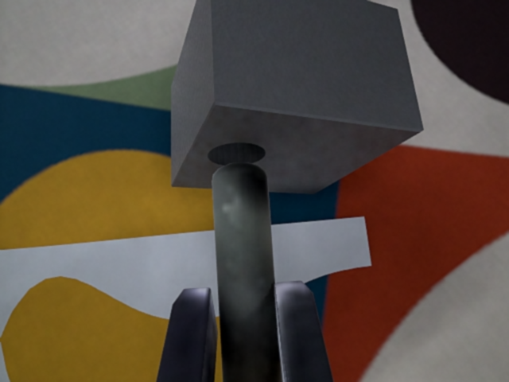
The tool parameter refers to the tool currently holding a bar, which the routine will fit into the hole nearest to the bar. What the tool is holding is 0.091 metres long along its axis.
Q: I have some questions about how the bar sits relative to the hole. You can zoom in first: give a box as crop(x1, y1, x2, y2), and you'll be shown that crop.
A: crop(70, 80, 370, 380)
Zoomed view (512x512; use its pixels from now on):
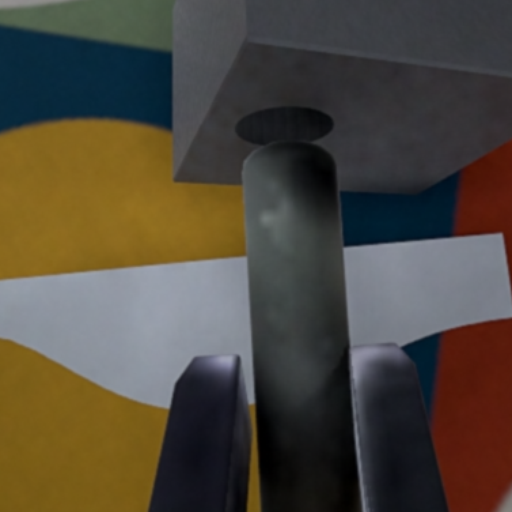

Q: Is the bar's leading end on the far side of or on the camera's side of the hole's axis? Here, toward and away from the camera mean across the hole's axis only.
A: Camera's side

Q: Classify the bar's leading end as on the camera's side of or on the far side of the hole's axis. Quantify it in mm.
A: Camera's side, 1.8 mm

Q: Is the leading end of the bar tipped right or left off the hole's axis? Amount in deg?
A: 0°

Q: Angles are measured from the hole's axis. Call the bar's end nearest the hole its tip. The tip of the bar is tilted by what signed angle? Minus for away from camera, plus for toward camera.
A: +11°

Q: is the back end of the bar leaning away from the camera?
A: yes

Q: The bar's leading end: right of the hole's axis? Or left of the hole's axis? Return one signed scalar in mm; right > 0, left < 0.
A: 0.4
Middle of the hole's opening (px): (284, 128)
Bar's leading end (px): (287, 141)
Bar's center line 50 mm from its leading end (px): (307, 460)
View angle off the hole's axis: 67°
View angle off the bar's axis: 79°
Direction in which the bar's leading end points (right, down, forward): [-0.07, -0.99, 0.11]
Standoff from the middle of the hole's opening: 3.1 mm
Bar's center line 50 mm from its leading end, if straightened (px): (306, 474)
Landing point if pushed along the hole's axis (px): (286, 123)
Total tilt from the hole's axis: 11°
